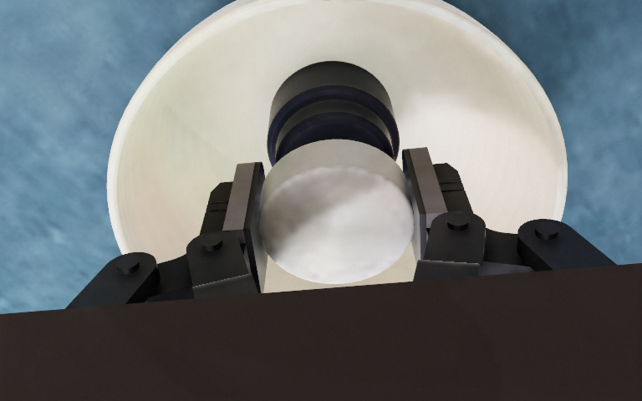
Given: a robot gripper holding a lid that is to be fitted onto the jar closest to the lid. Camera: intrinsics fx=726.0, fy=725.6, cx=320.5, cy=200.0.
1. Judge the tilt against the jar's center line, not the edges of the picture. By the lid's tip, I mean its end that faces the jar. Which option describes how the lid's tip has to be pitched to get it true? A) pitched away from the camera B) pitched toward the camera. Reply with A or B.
A

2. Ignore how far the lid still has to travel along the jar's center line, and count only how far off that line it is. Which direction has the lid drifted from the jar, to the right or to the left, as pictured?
It has drifted to the left.

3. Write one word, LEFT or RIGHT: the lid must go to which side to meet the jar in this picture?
RIGHT
